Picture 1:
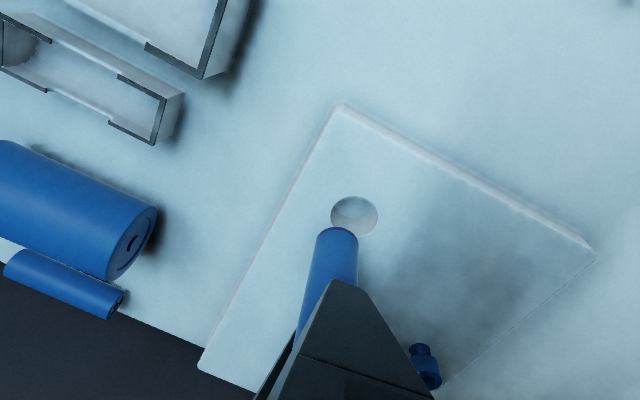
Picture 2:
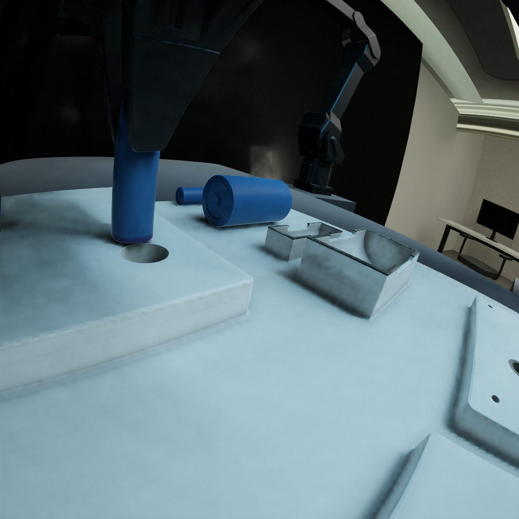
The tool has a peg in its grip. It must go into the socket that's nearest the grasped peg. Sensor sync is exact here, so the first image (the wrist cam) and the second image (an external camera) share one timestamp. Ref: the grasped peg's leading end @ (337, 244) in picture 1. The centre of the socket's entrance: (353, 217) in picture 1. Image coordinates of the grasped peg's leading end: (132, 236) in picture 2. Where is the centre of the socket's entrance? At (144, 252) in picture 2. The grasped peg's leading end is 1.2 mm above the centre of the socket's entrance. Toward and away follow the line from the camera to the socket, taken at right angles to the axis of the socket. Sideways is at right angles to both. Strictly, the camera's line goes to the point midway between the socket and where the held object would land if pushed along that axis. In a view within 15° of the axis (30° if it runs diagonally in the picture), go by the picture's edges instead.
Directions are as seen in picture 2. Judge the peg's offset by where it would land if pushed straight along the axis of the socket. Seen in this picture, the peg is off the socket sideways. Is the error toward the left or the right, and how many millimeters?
Toward the left, 5 mm

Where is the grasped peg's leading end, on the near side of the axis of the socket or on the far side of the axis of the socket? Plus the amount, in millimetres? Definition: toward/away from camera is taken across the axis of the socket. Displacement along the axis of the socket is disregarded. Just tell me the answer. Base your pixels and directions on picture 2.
12 mm to the far side

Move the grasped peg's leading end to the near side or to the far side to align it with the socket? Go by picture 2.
near side
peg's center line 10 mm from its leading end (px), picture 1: (335, 261)
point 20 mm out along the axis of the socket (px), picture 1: (352, 250)
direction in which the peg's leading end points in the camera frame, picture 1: [0.11, -0.47, 0.87]
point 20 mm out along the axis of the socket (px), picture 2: (147, 193)
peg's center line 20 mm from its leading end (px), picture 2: (134, 183)
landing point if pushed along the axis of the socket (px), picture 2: (132, 239)
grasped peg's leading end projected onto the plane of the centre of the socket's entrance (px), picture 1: (337, 242)
